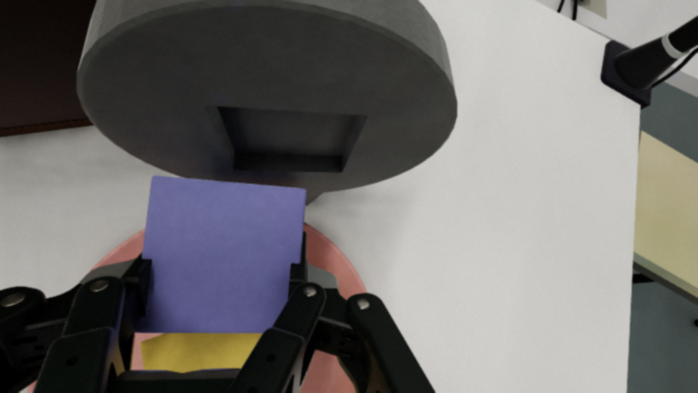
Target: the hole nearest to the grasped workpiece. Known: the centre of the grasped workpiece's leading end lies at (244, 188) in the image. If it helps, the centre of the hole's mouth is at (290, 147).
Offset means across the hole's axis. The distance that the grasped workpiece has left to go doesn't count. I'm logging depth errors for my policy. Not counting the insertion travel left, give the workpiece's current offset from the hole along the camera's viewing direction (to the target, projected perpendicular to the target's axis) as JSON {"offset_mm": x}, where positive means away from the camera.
{"offset_mm": 18.9}
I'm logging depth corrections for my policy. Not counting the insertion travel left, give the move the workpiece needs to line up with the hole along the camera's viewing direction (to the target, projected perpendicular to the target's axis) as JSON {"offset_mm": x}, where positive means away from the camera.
{"offset_mm": -18.9}
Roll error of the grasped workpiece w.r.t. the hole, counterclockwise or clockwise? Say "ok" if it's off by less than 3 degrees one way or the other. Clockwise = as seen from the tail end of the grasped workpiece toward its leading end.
ok
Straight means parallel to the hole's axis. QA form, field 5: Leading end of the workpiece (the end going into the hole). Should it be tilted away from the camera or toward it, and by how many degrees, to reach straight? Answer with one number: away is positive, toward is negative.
14°
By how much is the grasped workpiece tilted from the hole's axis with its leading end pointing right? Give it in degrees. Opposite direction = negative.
4
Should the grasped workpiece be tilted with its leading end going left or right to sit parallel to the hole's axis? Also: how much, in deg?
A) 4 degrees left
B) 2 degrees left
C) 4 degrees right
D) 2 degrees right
A
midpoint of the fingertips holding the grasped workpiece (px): (239, 240)
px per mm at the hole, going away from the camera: 1.0
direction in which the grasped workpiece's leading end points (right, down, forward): [0.07, -0.99, 0.08]
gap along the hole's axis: 15.1 mm
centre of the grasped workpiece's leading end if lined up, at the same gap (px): (290, 177)
